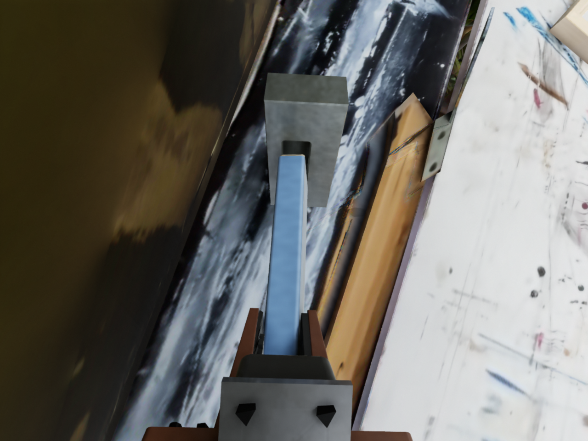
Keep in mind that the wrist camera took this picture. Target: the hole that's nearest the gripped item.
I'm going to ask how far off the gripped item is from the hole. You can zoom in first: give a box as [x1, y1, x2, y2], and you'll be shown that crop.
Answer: [200, 80, 510, 390]
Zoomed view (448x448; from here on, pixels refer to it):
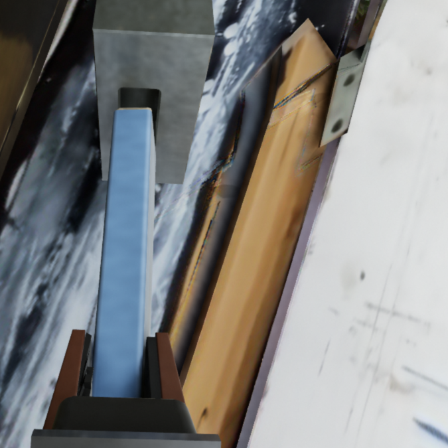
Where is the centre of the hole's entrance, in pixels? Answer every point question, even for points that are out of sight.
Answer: [138, 120]
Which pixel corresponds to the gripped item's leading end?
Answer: [136, 127]
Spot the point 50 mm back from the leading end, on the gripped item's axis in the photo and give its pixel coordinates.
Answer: [131, 224]
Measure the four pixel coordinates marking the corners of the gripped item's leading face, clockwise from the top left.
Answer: [115, 105], [151, 104], [154, 146], [124, 146]
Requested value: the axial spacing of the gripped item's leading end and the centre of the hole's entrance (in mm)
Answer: 2 mm
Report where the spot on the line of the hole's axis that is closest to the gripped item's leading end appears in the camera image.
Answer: [138, 124]
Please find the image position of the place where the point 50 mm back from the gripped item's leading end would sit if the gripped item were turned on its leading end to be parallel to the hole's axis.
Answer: [131, 220]
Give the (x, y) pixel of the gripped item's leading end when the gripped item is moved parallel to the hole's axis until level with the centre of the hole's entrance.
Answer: [136, 123]
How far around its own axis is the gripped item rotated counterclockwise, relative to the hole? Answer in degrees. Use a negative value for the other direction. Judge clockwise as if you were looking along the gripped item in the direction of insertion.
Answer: 7
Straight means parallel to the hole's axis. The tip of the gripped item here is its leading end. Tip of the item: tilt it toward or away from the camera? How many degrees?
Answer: Away, 5°
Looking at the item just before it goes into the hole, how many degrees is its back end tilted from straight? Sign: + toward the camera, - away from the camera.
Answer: -5°
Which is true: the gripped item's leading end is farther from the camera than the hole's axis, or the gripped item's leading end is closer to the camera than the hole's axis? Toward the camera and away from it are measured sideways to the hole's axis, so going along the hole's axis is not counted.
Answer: farther
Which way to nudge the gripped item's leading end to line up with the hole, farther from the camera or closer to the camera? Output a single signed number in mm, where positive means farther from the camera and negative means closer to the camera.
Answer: -2
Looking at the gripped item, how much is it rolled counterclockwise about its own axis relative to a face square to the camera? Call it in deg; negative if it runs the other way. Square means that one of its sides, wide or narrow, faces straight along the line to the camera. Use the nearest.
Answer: 7
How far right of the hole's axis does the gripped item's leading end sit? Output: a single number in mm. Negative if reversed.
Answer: -1
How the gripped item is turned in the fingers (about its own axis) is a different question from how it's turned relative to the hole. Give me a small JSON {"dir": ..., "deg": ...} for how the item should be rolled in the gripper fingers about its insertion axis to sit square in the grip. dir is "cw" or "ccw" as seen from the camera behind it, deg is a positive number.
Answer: {"dir": "cw", "deg": 9}
